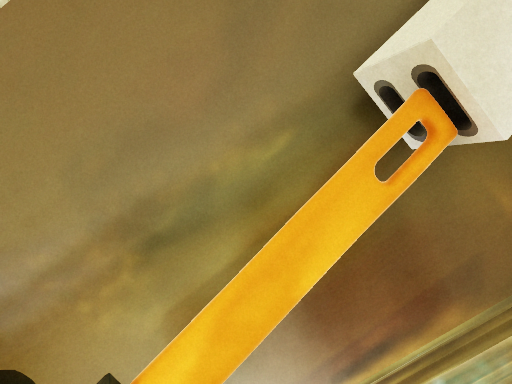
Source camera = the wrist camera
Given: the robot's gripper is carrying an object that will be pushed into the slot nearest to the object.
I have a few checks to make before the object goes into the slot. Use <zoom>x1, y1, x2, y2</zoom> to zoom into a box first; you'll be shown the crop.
<zoom>242, 10, 512, 280</zoom>
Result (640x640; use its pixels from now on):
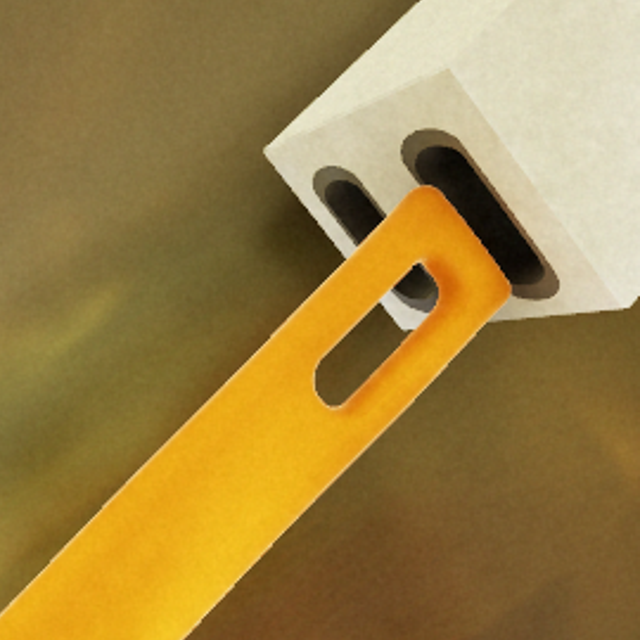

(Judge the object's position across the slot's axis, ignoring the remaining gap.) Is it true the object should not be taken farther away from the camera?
Yes

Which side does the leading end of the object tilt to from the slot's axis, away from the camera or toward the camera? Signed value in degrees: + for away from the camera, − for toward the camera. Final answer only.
1

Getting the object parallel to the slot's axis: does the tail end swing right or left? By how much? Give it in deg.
Left, 1 degree

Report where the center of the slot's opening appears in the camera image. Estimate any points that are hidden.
(478, 217)

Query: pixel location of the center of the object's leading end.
(468, 236)

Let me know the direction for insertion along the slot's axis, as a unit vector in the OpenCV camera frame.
[0.71, -0.68, 0.17]

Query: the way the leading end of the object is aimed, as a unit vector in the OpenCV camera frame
[0.70, -0.69, 0.19]

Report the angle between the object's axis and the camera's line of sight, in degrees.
57 degrees

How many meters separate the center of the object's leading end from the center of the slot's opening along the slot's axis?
0.0011 m

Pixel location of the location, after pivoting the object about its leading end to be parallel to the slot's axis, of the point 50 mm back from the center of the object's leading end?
(229, 480)

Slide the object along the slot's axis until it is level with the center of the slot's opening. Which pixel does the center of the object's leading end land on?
(473, 231)
